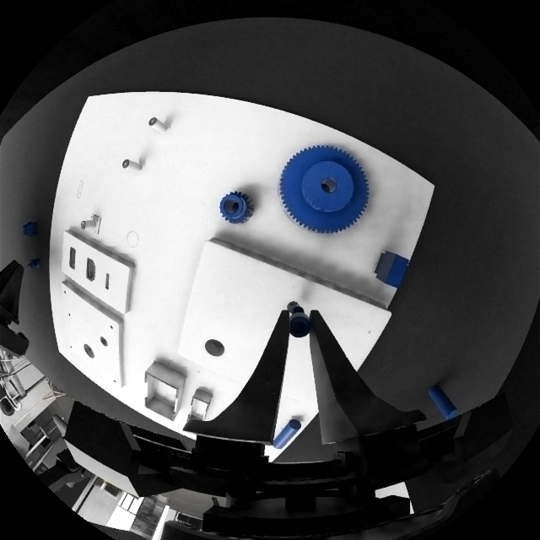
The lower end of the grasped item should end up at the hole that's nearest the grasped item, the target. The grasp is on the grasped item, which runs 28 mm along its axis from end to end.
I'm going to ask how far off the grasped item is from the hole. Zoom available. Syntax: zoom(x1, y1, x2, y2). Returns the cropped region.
zoom(230, 280, 330, 380)
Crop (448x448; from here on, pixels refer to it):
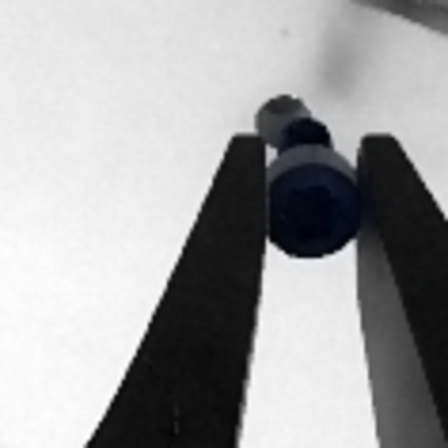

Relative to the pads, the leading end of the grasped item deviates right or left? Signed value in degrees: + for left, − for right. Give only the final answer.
-2.8

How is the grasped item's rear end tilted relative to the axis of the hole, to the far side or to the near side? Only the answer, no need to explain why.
Near side

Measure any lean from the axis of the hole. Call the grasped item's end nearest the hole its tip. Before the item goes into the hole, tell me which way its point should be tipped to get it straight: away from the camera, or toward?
Toward

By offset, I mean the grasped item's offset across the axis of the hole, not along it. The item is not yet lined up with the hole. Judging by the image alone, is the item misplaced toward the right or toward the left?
Toward the right

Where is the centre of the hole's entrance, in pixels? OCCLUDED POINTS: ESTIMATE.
(284, 122)

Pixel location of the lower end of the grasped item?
(304, 142)

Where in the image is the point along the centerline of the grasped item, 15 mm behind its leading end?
(307, 176)

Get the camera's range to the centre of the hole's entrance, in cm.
15.2 cm

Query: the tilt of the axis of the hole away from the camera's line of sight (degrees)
22.6°

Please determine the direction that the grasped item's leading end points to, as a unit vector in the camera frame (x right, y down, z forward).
[0.09, -0.12, 0.99]

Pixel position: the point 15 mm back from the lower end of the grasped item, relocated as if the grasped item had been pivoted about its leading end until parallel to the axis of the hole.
(309, 186)

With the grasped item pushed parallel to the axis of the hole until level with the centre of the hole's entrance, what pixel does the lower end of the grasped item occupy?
(301, 122)

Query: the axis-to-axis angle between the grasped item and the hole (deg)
5.8°

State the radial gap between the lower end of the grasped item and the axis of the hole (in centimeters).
0.3 cm
